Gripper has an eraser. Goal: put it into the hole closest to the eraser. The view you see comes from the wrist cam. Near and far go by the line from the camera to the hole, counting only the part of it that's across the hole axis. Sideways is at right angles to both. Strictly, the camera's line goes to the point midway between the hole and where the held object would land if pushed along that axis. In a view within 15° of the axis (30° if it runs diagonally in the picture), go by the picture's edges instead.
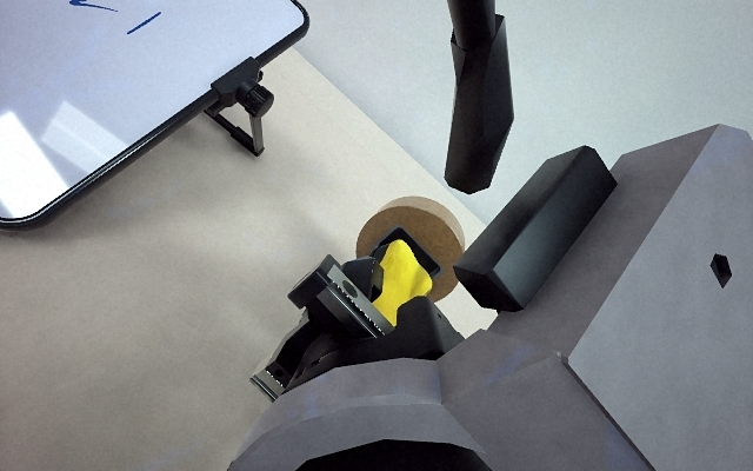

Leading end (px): (405, 263)
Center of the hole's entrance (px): (407, 259)
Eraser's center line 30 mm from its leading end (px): (383, 296)
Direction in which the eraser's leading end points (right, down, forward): [0.47, -0.54, 0.70]
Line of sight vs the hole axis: 27 degrees
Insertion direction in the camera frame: [0.27, -0.34, 0.90]
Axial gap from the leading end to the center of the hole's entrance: 6.1 mm
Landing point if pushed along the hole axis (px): (407, 259)
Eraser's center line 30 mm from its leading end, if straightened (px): (394, 287)
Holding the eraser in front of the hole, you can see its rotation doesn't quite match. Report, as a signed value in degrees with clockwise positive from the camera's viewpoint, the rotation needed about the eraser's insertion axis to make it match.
-13 degrees
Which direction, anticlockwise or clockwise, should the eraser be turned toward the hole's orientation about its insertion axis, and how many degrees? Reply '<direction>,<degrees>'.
anticlockwise,13
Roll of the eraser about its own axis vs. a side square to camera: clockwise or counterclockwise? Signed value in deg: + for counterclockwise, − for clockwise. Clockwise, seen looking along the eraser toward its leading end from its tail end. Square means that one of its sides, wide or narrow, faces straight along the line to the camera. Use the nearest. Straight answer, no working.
-28
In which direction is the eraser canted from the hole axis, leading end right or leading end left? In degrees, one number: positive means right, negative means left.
+7
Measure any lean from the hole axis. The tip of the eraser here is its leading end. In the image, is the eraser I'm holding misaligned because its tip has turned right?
Yes
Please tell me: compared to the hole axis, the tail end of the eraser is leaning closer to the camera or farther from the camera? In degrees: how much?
Farther, 18 degrees
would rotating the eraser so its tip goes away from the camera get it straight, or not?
yes
